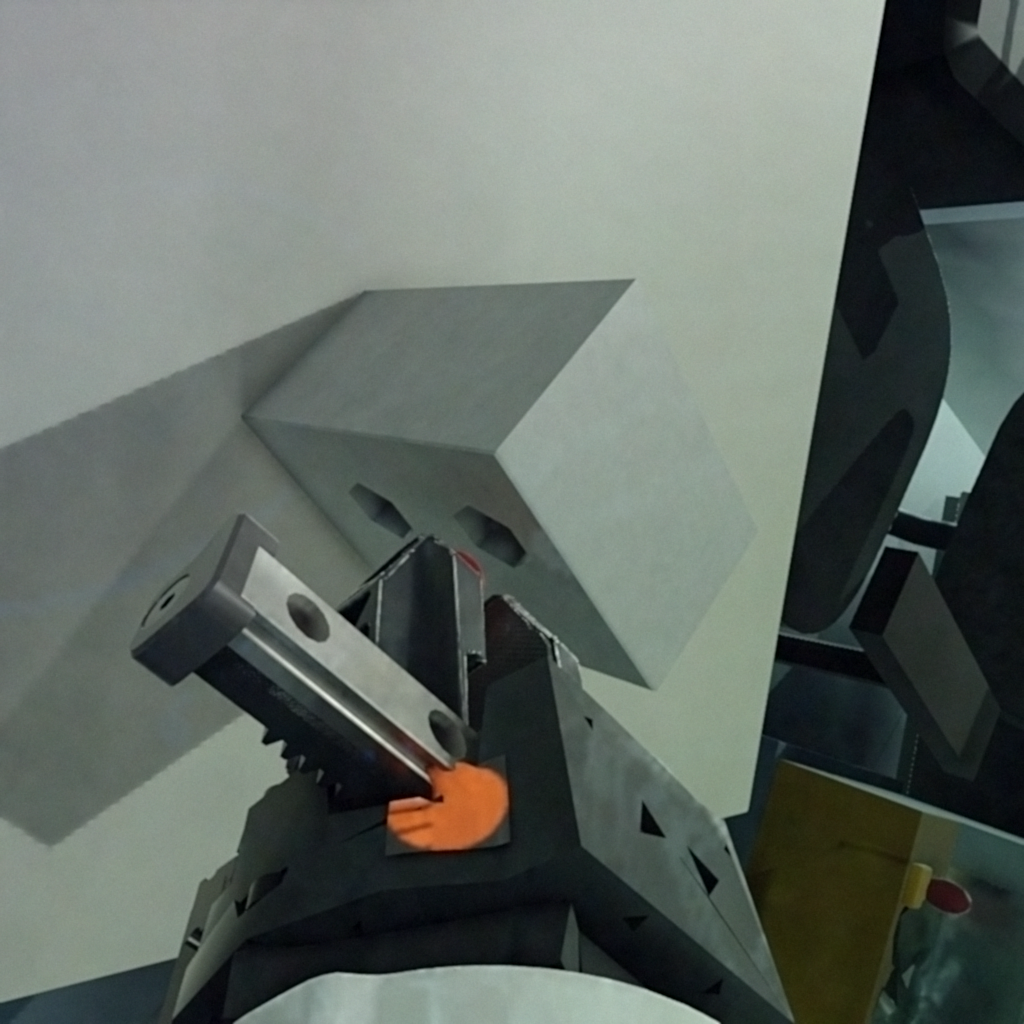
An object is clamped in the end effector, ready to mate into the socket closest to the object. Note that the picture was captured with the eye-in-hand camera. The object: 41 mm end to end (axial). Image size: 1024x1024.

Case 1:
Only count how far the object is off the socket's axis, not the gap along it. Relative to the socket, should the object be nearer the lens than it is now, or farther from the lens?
Farther
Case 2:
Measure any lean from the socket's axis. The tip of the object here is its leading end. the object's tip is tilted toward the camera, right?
yes
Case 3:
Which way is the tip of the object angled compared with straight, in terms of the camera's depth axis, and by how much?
Toward the camera, 9°
